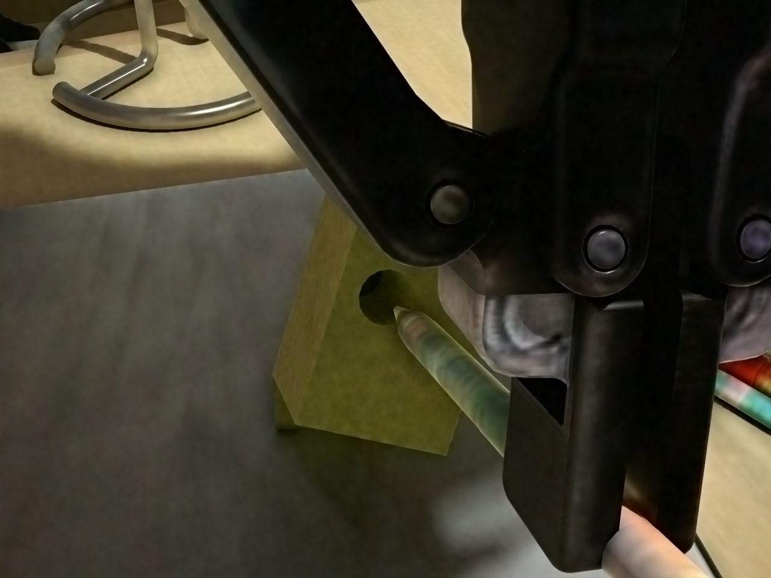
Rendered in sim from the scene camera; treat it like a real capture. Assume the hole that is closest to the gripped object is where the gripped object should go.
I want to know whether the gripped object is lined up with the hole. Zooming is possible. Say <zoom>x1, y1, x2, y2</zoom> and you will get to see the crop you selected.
<zoom>340, 240, 470, 370</zoom>
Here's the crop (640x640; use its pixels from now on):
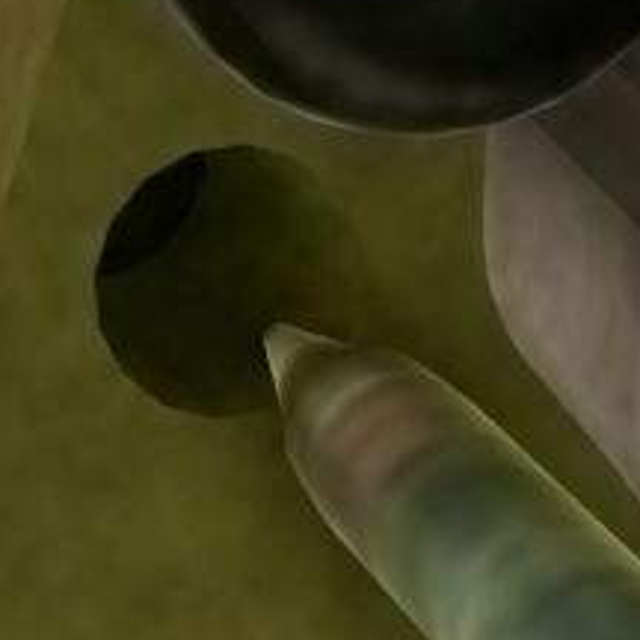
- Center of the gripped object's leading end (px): (276, 336)
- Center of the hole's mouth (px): (230, 282)
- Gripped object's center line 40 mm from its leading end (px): (543, 613)
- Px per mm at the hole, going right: 19.9
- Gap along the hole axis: 0.1 mm
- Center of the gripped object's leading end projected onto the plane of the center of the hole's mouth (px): (276, 336)
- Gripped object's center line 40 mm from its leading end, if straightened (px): (543, 567)
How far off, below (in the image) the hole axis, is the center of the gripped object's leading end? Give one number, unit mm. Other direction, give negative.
2.9
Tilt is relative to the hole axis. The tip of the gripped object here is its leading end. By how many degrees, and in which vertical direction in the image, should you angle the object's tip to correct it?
2.8° down
